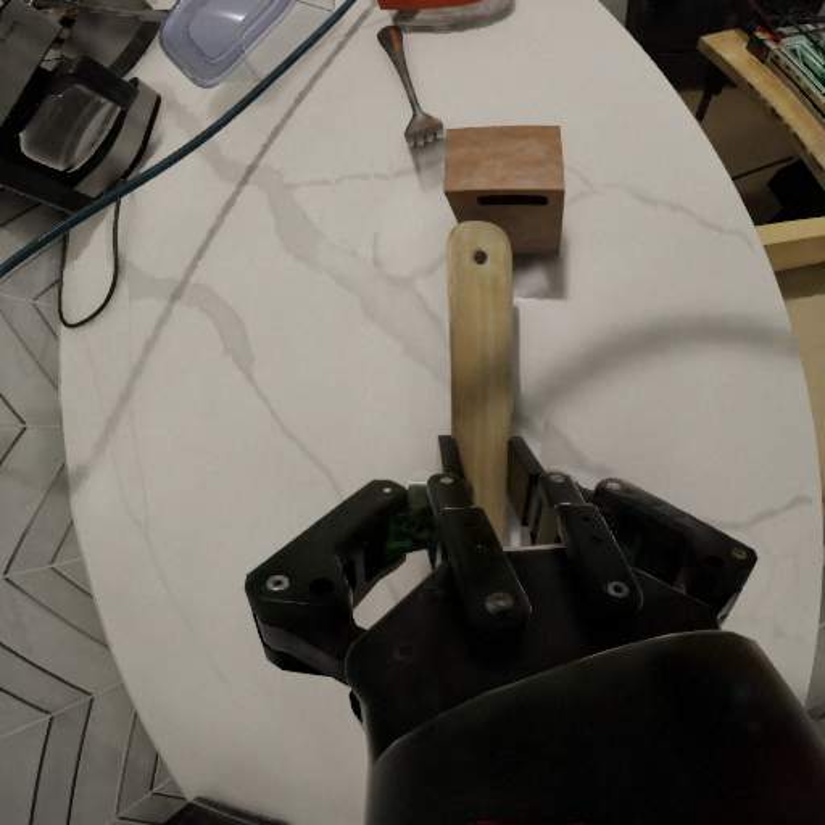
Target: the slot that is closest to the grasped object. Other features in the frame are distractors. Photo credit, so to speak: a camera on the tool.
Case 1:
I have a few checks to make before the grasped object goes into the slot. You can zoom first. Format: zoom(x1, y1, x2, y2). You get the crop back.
zoom(340, 130, 640, 430)
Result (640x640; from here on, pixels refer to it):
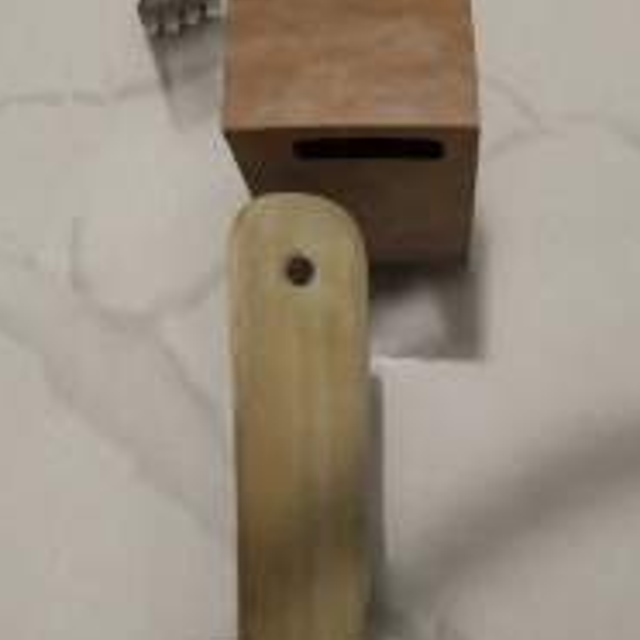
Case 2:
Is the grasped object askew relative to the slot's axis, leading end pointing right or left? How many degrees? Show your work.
Leading end at (294, 195)
50 mm back along its center line: (298, 433)
If it were straight, that would be at (282, 429)
The difference has a component of 15.9 px right
At about 5.19 px/mm, that's 15.9 / 5.19 = 3.1 mm
Its tail end leans asin(3.1 / 50) = 4° that way, so its leading end points left
=> 4° left
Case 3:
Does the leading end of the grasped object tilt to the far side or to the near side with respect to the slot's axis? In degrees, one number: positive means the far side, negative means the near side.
-4
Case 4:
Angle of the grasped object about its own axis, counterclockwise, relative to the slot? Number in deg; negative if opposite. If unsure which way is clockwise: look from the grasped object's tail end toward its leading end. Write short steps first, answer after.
Across its leading end, its midline runs from (255, 193) to (333, 198)
Matched to the slot, that would run from (255, 198) to (334, 193)
So it's rolled about 19° clockwise
=> -19
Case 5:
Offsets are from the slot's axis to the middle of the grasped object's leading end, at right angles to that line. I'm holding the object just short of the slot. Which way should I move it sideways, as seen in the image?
Right.
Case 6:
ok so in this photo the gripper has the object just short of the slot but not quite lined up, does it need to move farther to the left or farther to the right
farther to the right
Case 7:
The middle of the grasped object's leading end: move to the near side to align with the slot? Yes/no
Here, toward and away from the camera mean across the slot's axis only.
yes
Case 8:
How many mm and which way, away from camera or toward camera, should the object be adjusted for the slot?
10.2 mm toward the camera.
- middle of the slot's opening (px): (368, 148)
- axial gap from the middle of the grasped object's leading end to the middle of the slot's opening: 6.4 mm
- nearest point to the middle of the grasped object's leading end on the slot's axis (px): (368, 176)
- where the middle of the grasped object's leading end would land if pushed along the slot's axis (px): (295, 169)
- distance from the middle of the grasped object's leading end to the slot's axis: 17.7 mm
